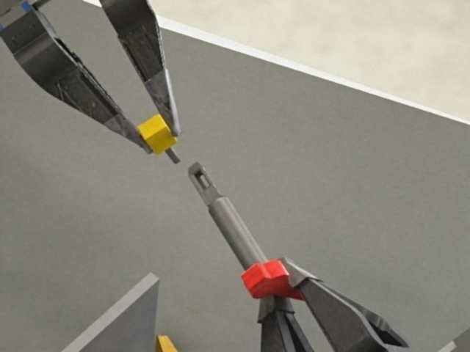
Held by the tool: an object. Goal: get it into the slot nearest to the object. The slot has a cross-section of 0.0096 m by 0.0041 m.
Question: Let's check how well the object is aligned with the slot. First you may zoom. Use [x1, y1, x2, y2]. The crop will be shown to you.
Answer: [120, 110, 230, 220]
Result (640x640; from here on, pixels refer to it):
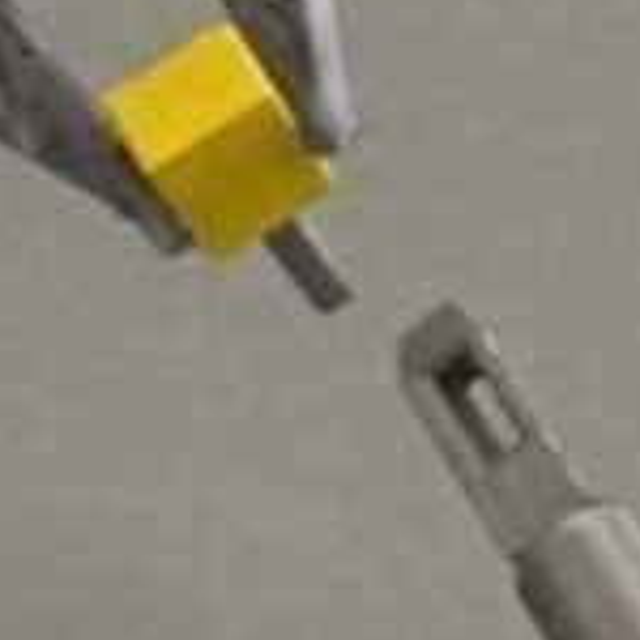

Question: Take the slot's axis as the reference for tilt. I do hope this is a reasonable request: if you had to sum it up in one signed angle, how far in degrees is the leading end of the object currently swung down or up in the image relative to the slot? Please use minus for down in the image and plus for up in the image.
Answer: -13°
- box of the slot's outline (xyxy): [421, 343, 521, 470]
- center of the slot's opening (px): [471, 406]
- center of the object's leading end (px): [329, 290]
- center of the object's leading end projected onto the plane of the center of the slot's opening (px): [414, 319]
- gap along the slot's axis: 16.1 mm

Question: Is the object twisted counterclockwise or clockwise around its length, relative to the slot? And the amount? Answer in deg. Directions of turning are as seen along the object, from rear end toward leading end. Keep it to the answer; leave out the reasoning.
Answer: 0°
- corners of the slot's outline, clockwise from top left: [421, 375], [462, 343], [521, 437], [480, 470]

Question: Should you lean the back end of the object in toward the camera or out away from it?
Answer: away
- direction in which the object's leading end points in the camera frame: [0.20, 0.31, 0.93]

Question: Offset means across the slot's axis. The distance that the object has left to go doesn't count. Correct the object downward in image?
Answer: Yes

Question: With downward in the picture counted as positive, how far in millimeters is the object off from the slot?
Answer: -5.4 mm

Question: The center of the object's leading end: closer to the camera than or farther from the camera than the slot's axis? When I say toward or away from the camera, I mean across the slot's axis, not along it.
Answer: farther

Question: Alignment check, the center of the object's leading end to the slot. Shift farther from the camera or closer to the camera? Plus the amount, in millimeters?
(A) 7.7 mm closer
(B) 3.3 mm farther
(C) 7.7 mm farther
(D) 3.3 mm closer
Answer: A
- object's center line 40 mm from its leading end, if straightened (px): [105, 214]
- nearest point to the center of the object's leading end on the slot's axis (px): [386, 378]
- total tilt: 16°
